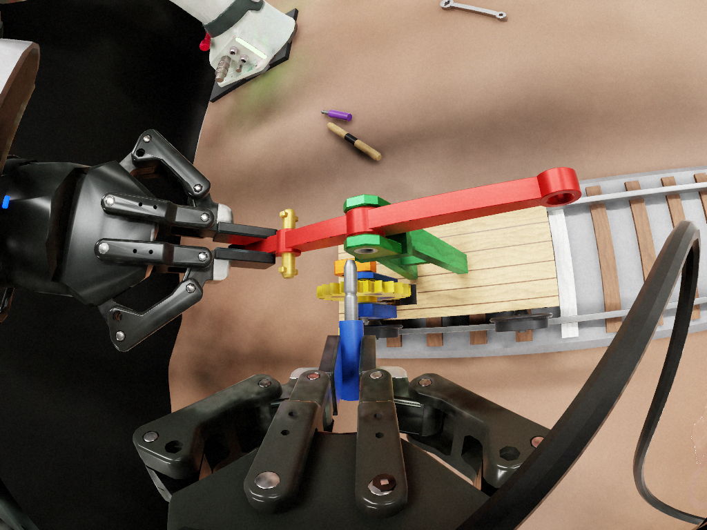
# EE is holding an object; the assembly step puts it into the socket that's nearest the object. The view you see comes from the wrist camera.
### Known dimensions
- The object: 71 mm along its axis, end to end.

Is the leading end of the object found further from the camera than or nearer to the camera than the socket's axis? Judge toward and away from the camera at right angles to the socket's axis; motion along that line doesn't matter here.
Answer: Further
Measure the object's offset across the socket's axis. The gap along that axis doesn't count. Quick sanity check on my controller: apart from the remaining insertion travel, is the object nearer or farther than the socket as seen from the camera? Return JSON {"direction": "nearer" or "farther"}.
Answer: {"direction": "farther"}
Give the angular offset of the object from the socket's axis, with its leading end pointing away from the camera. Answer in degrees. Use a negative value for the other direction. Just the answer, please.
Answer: 0.7
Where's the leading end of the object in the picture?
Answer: [350, 260]
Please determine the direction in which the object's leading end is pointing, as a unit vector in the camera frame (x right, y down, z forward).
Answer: [-0.02, -0.98, 0.21]
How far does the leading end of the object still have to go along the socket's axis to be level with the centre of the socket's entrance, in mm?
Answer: 3.0 mm
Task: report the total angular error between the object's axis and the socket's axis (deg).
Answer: 0.7
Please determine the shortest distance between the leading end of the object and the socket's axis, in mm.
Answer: 11.5
